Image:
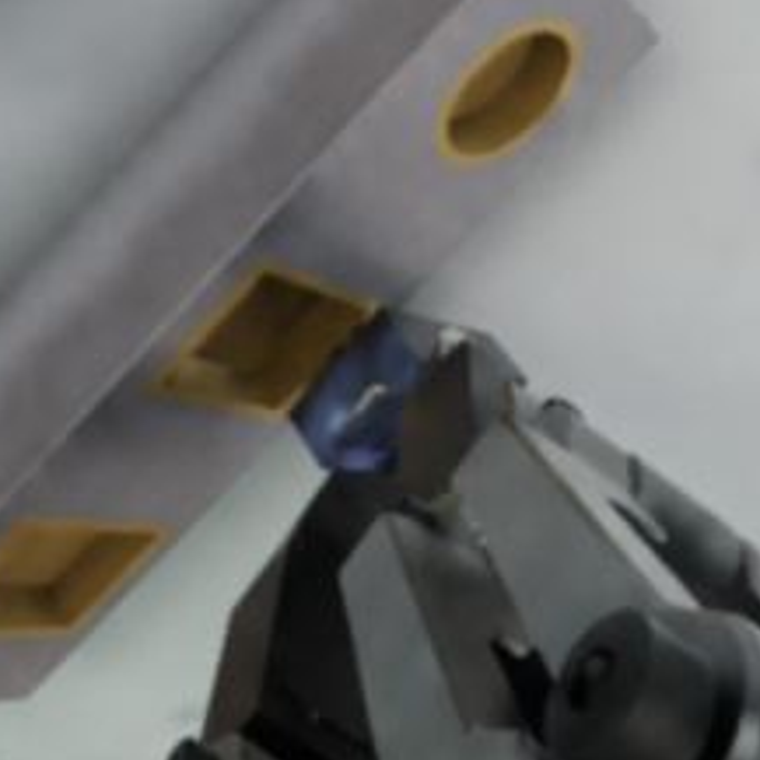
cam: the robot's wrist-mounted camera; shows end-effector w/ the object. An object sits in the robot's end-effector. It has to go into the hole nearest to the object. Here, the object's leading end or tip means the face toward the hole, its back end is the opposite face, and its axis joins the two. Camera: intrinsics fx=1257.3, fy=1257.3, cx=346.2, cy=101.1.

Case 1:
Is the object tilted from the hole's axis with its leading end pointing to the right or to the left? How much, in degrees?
Right, 2 deg

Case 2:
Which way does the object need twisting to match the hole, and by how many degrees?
Clockwise, 7°

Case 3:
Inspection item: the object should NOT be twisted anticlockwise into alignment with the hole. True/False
True

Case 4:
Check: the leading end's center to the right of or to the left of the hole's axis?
Right

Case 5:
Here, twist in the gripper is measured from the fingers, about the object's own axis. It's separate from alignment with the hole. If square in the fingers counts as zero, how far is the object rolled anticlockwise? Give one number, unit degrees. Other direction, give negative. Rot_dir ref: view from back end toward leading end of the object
0

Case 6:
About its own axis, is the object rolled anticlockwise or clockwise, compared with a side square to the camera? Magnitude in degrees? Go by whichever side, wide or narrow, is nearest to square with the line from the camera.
Anticlockwise, 24 deg

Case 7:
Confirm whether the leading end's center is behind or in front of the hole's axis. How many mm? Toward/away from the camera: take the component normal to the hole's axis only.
Behind, 4.8 mm

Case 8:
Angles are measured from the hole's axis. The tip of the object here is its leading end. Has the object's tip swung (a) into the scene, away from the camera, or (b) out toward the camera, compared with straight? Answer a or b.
a
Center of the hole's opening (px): (272,346)
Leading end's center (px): (393,372)
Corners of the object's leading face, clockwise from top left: (380,305), (491,334), (404,429), (286,414)
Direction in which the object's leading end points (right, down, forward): [-0.50, -0.60, 0.63]
